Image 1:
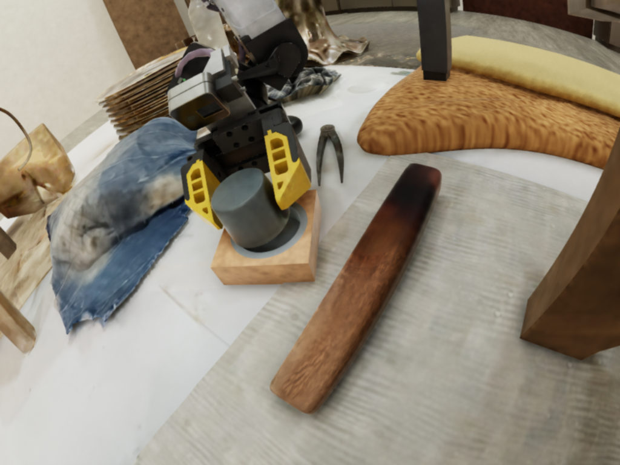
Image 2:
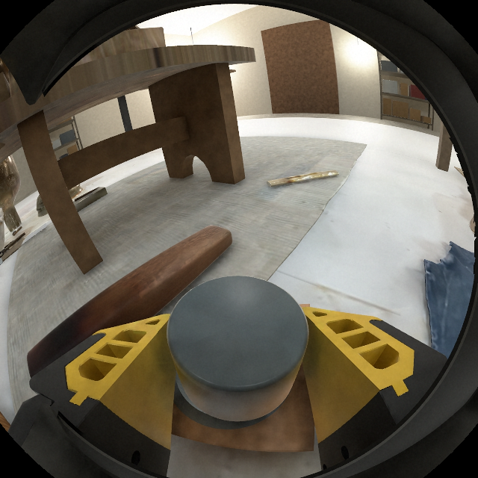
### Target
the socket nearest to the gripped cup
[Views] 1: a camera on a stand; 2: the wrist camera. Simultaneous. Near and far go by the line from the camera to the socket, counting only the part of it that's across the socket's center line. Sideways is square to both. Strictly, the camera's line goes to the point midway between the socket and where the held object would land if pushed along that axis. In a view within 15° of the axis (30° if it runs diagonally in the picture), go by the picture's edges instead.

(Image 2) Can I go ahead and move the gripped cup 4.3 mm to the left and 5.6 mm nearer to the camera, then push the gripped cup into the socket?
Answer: Not yet. That move goes the wrong way. Swing the gripped cup's top 9 degrees to the left, pivoting on its lower end. Shift the gripped cup 4.3 mm to the left and 5.6 mm further from the camera. Then push it straight in.
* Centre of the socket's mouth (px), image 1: [267, 226]
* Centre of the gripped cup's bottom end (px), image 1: [259, 221]
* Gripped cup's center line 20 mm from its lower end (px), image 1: [249, 206]
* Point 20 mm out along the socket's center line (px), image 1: [260, 210]
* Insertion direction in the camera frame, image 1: [0.21, 0.67, 0.72]
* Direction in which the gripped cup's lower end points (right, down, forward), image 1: [0.35, 0.60, 0.72]
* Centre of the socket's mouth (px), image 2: [227, 364]
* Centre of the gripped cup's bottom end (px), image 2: [237, 366]
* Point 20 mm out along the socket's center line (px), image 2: [219, 350]
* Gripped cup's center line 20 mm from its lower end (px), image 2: [237, 350]
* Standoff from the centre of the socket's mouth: 4.7 mm
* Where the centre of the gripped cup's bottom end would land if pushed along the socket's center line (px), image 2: [238, 369]
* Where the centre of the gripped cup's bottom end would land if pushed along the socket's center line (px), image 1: [261, 224]
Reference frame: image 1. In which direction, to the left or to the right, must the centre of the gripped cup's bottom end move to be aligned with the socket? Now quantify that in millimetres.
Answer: Right, 4.7 mm
